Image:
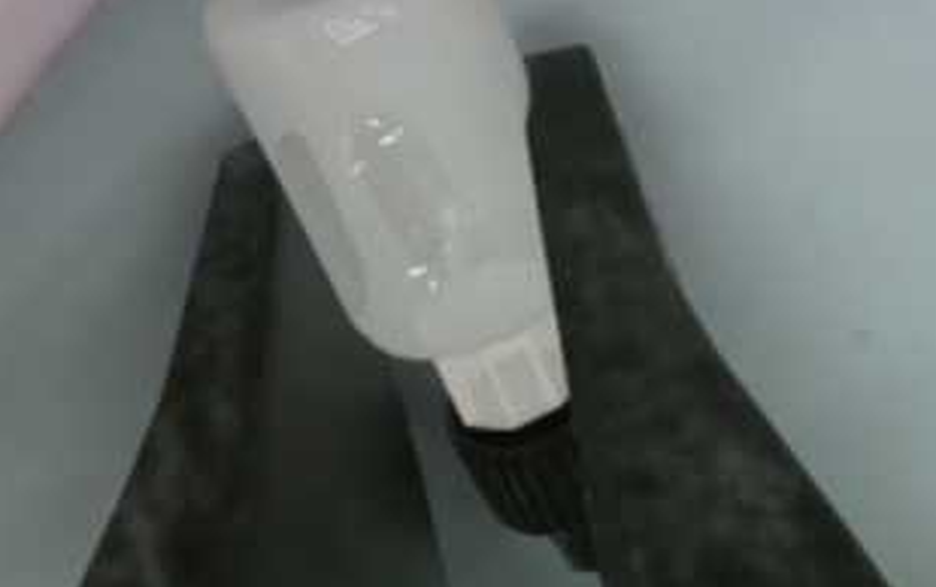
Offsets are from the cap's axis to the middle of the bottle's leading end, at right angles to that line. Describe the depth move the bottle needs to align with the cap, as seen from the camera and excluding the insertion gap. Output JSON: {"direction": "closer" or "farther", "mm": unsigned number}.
{"direction": "farther", "mm": 6}

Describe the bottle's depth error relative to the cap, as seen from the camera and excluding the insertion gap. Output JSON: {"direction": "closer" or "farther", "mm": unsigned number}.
{"direction": "closer", "mm": 6}

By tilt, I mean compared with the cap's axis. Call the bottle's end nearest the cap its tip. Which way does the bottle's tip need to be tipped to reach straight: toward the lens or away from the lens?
Away from the lens, by 4°.
